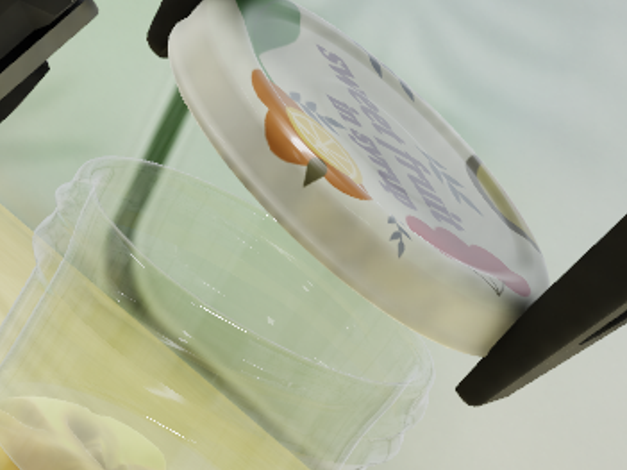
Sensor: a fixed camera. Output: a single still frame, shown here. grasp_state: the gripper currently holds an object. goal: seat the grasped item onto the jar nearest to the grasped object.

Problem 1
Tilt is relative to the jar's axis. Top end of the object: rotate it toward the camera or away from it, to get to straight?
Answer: Away
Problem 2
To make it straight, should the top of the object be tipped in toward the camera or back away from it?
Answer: It should be tipped 3 degrees back away from the camera.
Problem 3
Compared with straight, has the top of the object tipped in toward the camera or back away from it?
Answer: It has tipped 3 degrees in toward the camera.
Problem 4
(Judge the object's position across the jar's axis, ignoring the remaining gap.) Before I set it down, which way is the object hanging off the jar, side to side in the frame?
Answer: Right
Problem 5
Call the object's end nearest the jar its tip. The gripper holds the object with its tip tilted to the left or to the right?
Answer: The tip is tilted to the left.
